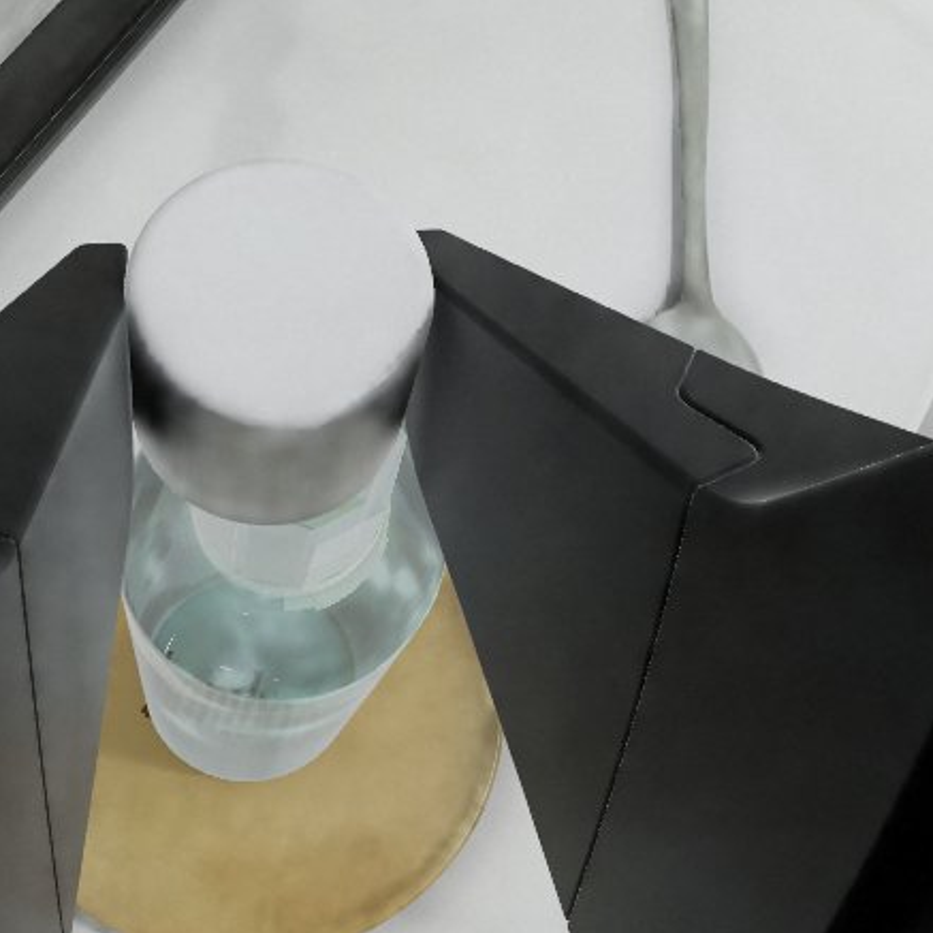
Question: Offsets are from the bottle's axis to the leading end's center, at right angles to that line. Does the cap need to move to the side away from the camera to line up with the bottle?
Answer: No
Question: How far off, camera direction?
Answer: 2.3 mm too far from the camera.
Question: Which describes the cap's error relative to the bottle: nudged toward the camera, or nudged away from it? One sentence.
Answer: It's nudged away from the camera.
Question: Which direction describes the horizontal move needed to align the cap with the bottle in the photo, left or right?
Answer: Right
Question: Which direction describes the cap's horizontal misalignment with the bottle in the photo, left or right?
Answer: Left
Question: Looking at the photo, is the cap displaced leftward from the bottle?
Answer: Yes
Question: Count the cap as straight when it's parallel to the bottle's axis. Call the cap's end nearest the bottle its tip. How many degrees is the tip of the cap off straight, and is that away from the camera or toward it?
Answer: 3°, toward the camera
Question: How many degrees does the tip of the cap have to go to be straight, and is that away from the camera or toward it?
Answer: 3°, away from the camera
